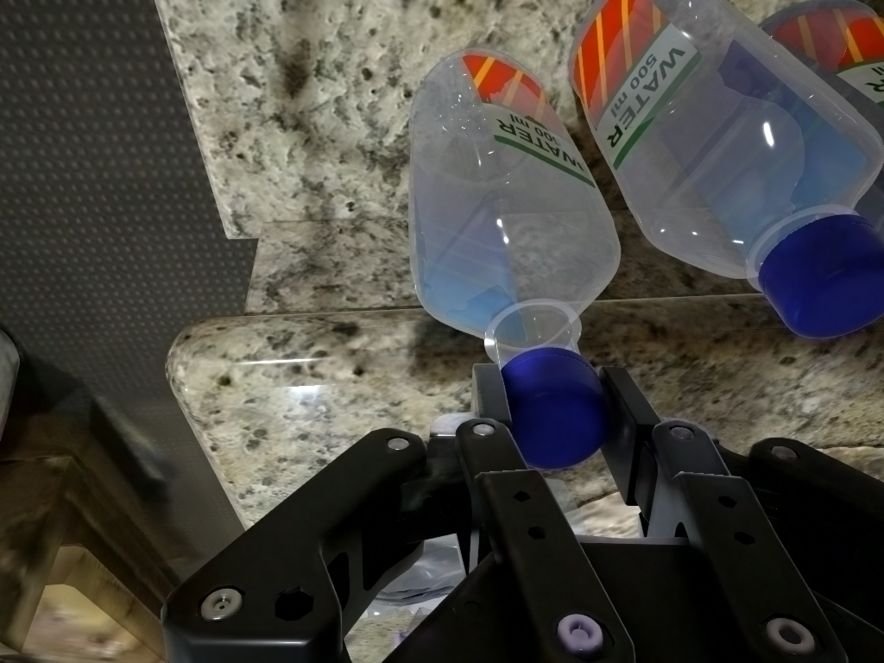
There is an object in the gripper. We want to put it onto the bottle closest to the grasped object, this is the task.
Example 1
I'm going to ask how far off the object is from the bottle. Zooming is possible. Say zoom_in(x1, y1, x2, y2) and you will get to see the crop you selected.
zoom_in(460, 290, 640, 470)
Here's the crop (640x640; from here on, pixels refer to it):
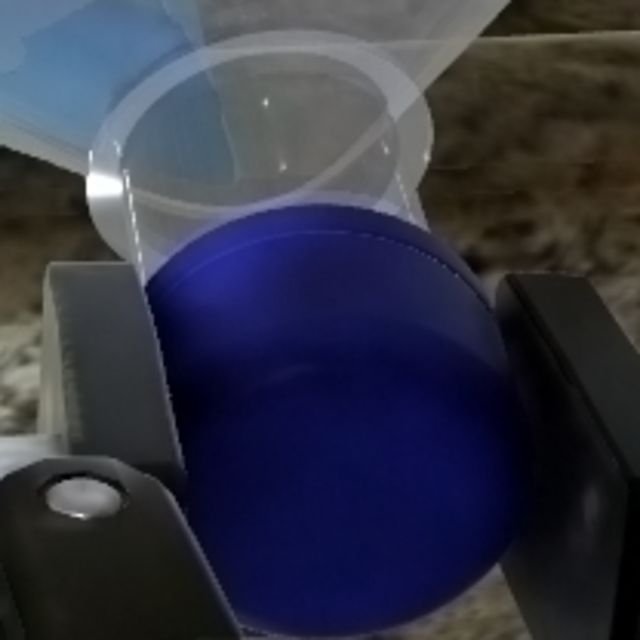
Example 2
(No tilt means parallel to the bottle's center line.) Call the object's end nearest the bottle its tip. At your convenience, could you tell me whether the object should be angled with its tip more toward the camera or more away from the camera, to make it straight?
Toward
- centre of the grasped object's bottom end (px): (304, 360)
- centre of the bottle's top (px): (288, 293)
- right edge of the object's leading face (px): (494, 318)
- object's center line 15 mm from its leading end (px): (330, 477)
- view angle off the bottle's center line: 53°
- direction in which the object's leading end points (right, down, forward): [0.02, -0.50, 0.86]
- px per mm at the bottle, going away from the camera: 7.2
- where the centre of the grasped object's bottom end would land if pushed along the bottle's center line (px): (286, 292)
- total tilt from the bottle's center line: 18°
